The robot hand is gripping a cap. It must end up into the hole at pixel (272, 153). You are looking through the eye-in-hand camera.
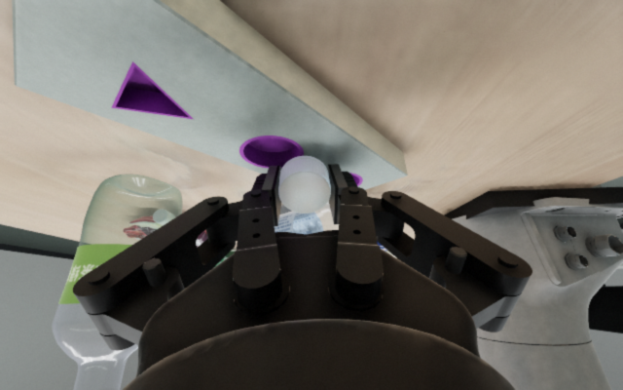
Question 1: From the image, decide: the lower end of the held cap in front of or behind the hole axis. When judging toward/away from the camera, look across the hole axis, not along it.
behind
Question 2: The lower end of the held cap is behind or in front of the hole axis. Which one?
behind
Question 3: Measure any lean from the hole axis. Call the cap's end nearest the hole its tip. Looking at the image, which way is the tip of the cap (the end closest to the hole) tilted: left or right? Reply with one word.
right
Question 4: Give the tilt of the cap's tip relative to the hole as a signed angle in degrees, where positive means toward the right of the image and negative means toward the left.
+2°
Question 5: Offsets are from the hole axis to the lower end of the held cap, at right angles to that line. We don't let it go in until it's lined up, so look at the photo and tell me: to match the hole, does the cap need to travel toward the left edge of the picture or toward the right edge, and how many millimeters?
Toward the left edge, 19 mm
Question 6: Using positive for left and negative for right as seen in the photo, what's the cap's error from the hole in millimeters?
-19 mm
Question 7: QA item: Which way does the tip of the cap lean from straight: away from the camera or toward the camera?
The tip leans 34° away from the camera.
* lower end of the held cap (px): (304, 177)
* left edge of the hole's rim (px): (243, 153)
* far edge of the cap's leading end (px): (303, 197)
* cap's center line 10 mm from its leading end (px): (304, 186)
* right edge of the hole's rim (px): (300, 154)
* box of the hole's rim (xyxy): [243, 137, 300, 166]
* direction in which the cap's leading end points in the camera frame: [-0.04, -0.57, 0.82]
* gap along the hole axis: 9 mm
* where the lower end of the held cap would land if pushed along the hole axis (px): (303, 165)
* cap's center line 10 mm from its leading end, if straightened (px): (304, 192)
